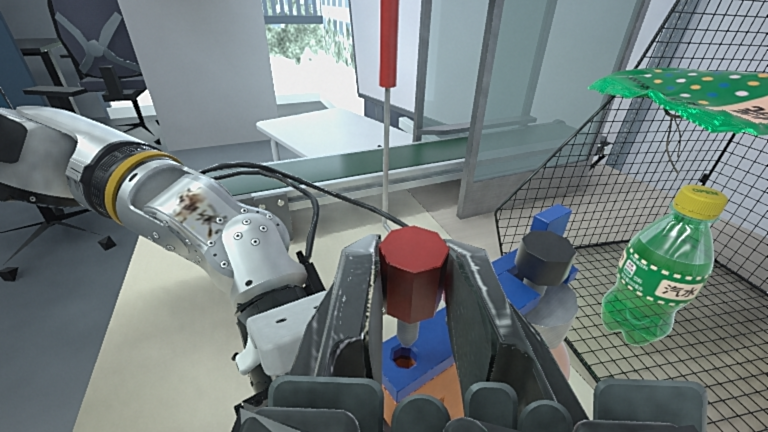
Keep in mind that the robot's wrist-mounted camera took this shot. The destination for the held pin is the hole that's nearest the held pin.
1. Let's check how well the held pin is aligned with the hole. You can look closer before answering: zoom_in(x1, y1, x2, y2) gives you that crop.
zoom_in(310, 250, 460, 400)
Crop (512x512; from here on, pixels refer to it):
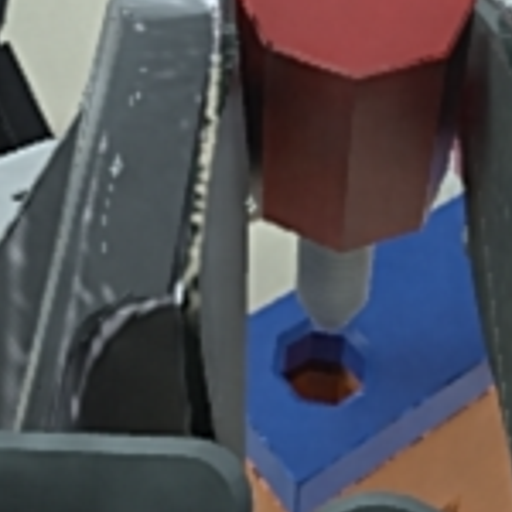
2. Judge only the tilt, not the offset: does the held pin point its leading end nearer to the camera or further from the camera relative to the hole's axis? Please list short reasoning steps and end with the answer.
If it were straight, the held pin would be seen about 38° from end-on
It's seen about 34° from end-on
Its back end leans 38 - 34 = 4° nearer to the camera, so its leading end points further from the camera
So: further
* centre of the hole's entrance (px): (324,361)
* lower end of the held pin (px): (329,312)
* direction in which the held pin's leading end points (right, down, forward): [-0.01, 0.80, 0.60]
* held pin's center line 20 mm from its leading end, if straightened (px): (341,164)
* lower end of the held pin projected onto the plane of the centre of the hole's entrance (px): (325,362)
